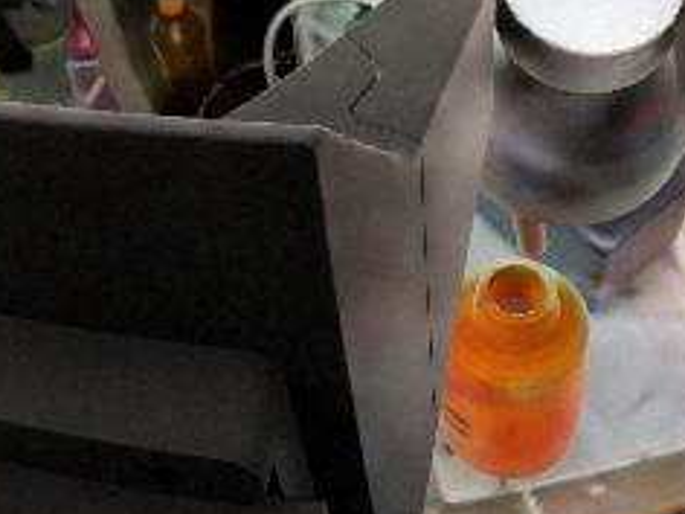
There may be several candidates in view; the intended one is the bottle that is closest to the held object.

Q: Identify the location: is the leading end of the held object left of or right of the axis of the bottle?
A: Right
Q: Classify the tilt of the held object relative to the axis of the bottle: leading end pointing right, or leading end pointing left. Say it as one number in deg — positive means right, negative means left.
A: -1
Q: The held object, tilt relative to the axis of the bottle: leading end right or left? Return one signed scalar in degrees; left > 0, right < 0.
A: 1
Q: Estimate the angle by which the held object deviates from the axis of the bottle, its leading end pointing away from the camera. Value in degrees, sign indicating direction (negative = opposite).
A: 17
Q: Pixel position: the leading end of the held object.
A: (531, 244)
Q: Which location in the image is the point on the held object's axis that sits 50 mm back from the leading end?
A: (543, 179)
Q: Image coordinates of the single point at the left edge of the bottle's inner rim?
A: (488, 287)
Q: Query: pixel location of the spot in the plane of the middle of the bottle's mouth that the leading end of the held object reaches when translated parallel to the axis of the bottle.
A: (528, 291)
